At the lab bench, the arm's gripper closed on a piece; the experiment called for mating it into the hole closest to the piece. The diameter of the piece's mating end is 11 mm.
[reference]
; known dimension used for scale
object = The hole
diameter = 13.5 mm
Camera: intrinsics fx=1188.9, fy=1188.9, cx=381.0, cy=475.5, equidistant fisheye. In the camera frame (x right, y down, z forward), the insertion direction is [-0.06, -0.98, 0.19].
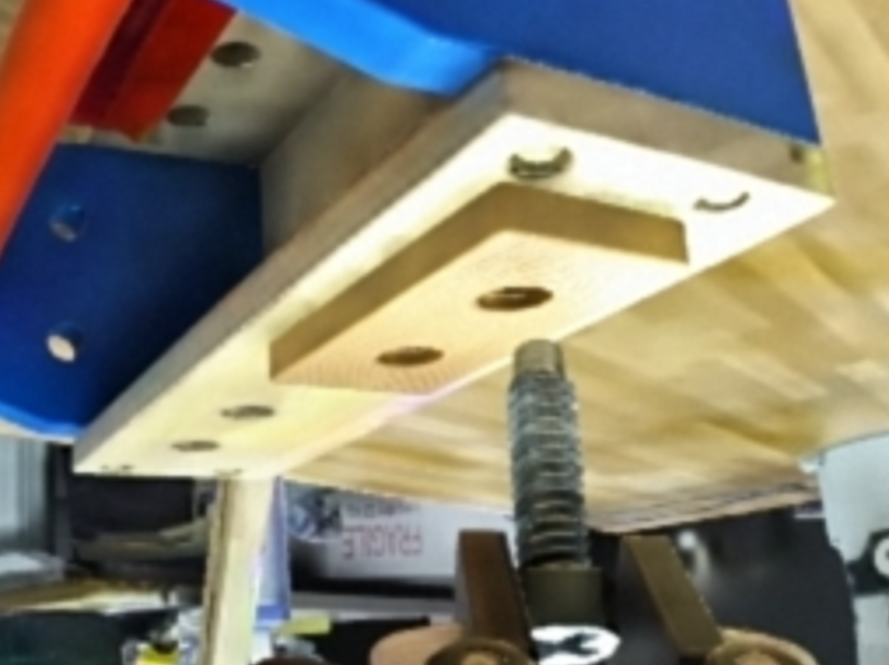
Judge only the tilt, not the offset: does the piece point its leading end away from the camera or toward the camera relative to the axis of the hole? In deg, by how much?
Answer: away, 16°
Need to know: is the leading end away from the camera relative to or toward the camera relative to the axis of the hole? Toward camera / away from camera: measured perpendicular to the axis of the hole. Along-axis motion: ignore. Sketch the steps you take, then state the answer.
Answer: Leading end at [537, 350], hole at [515, 299]
Gap along the axis ≈ 12.5 mm
Pushed straight in, it lands at [530, 279]
Its miss has a component of 19.1 px toward the camera
Scale that way ≈ 1.93 px/mm
Offset = 19.1 / 1.93 = 9.9 mm
Answer: toward
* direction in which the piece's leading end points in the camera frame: [0.00, -0.90, 0.44]
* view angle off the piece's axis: 58°
